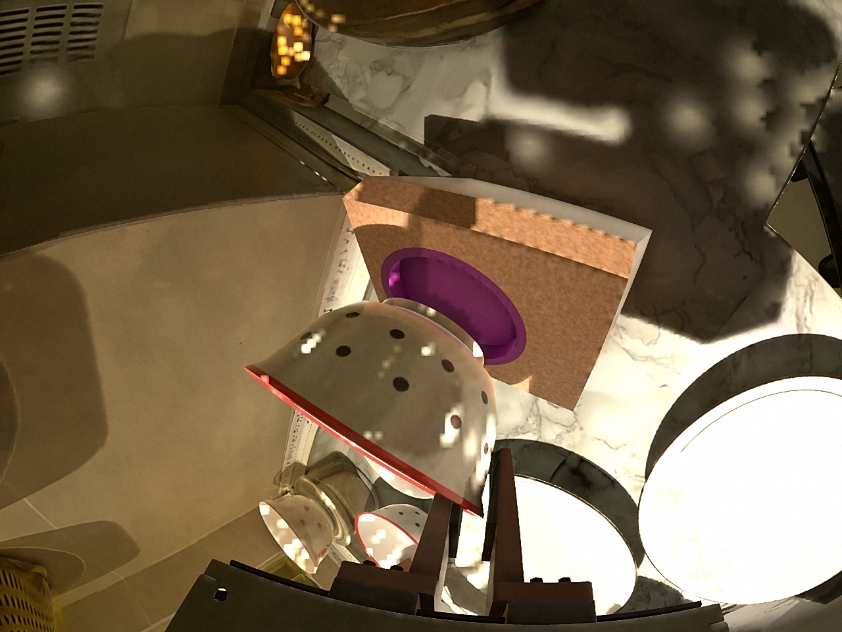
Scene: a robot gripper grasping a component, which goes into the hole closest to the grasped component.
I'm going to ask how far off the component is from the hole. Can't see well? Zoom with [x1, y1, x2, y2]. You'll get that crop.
[240, 100, 660, 520]
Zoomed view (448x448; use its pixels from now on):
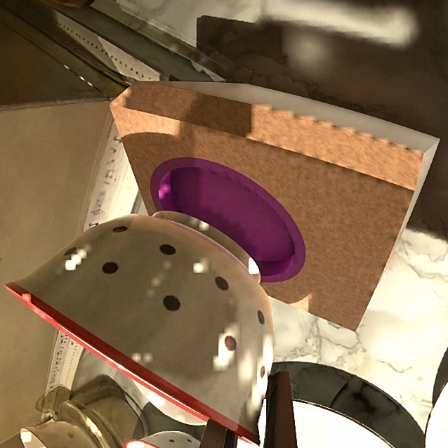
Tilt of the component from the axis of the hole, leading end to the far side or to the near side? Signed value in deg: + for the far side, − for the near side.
-5
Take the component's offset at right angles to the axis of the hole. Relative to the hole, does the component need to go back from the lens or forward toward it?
Back from the lens, 15.6 mm.
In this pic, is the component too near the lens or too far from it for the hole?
Too near
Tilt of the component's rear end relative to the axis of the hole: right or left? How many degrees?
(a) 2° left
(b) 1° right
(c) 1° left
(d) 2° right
d
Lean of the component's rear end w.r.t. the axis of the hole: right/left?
Right
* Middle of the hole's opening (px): (223, 226)
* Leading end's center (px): (203, 252)
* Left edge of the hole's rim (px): (159, 184)
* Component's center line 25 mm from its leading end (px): (173, 300)
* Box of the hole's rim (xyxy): [158, 167, 294, 275]
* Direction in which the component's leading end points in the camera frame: [0.50, -0.77, 0.39]
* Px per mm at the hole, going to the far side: 1.0
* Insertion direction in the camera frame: [0.52, -0.72, 0.46]
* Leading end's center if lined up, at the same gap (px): (196, 265)
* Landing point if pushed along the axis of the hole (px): (231, 211)
